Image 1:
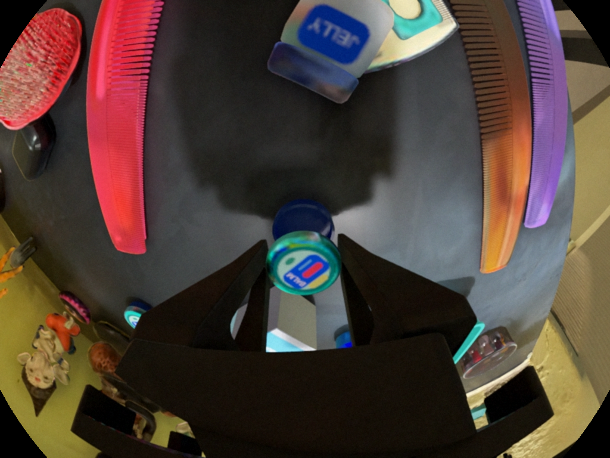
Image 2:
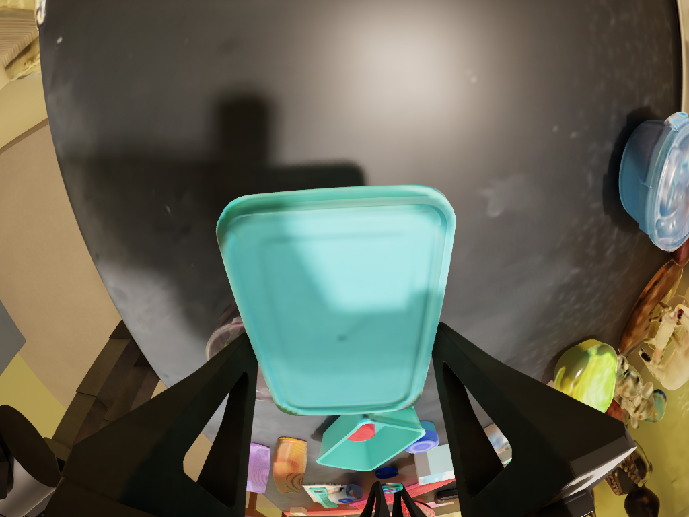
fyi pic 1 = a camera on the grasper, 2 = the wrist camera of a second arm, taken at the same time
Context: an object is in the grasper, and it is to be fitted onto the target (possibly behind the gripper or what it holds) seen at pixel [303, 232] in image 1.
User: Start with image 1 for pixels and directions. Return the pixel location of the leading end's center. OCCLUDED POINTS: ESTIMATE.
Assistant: [303, 262]
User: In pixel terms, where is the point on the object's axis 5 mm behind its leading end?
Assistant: [303, 268]
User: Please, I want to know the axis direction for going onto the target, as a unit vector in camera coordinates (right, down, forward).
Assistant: [0.01, -0.54, 0.84]
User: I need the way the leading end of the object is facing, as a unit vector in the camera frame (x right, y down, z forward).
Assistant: [-0.02, -0.53, 0.85]
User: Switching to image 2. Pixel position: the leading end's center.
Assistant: [389, 486]
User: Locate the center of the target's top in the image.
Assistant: [386, 475]
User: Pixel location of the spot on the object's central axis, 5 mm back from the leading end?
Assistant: [389, 489]
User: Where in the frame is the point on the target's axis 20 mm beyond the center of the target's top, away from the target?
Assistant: [388, 487]
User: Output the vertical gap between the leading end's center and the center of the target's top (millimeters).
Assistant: 20
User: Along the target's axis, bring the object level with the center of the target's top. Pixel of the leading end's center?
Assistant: [388, 474]
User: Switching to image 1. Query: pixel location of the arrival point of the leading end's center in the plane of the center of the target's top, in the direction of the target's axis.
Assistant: [304, 238]
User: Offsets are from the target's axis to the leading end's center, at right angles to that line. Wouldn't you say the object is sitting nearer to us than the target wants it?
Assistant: No
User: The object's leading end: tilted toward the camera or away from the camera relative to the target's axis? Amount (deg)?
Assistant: 1° away
